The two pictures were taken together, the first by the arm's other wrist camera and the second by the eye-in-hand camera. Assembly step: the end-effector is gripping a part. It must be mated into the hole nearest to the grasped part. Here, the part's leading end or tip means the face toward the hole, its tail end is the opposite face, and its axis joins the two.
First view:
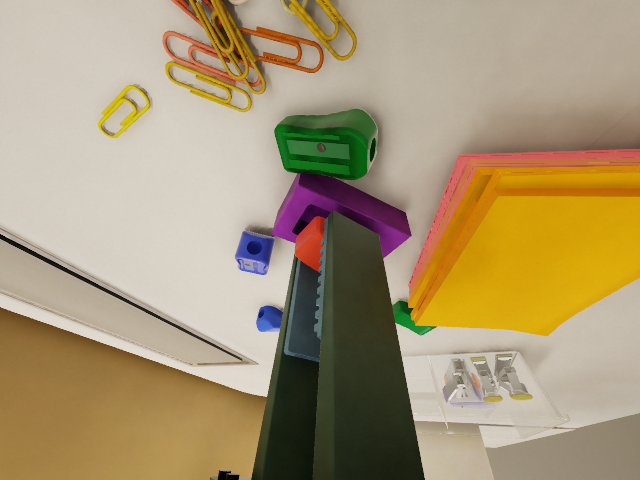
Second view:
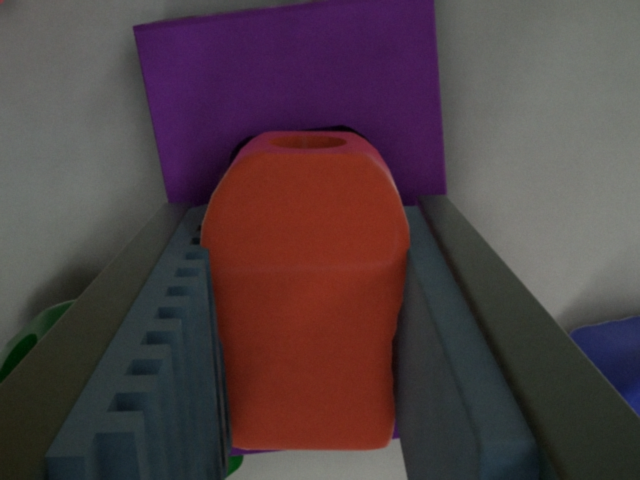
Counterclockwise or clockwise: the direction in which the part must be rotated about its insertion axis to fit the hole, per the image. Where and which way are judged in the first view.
counterclockwise

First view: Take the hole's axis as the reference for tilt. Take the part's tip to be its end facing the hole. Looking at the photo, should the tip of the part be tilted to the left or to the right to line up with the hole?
To the right.

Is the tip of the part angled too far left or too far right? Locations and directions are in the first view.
Too far left

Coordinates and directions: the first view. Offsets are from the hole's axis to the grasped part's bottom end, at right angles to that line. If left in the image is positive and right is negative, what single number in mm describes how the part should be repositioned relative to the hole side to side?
+1.7 mm

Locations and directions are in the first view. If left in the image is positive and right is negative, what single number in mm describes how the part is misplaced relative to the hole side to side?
-1.7 mm

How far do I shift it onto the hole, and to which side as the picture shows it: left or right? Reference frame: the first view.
1.7 mm to the left
